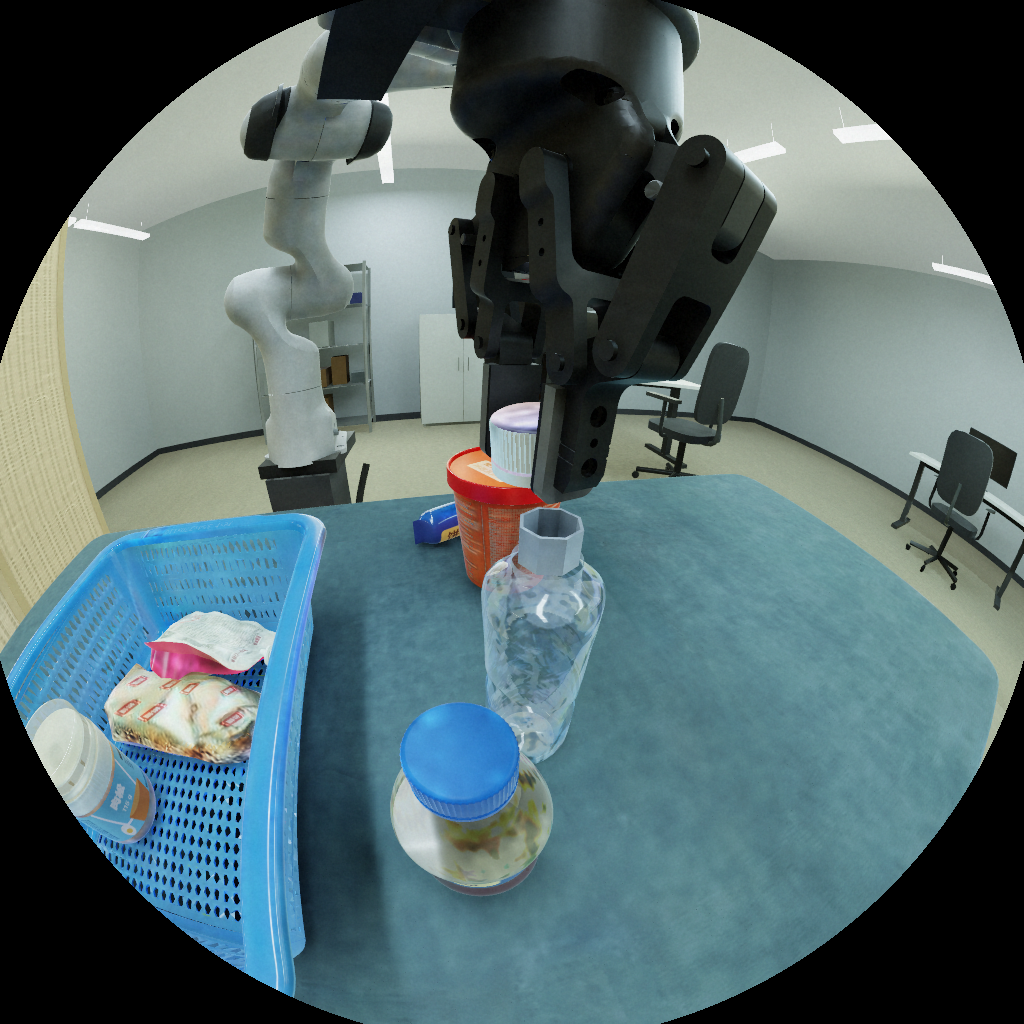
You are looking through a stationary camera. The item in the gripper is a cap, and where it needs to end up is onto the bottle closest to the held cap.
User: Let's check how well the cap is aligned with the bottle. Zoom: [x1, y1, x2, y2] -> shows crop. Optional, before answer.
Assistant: [470, 350, 650, 530]
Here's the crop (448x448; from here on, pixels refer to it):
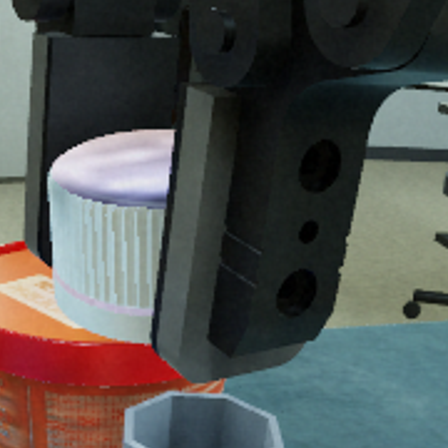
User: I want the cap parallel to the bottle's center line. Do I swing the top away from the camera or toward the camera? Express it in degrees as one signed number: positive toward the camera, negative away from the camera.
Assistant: -8
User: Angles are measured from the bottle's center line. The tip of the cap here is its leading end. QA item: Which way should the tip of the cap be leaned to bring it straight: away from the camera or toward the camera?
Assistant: The tip should be leaned 8° toward the camera.
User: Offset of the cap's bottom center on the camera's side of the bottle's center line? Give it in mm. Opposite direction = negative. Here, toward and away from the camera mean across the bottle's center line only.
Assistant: -0.3
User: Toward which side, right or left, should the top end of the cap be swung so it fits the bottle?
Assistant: right
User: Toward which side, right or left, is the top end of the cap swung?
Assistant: left
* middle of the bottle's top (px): (202, 428)
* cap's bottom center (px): (163, 288)
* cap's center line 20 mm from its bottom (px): (160, 162)
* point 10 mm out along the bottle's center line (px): (208, 372)
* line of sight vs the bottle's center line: 61°
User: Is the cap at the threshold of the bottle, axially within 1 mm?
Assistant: no
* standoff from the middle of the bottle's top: 23.1 mm
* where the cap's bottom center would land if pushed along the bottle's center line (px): (154, 424)
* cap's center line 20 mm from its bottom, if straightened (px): (171, 157)
